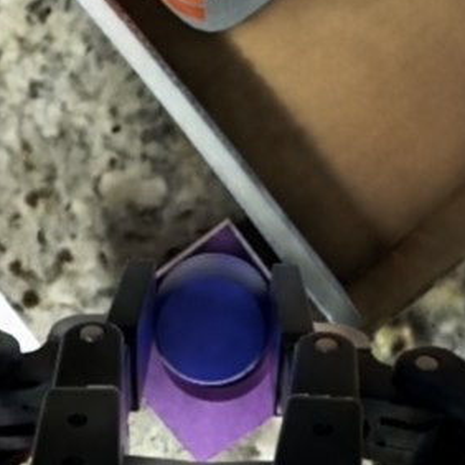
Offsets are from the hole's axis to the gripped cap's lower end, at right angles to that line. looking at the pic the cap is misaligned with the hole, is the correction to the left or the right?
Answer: to the right
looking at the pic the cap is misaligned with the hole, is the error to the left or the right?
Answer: to the left
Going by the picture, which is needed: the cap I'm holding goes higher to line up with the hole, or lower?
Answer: lower
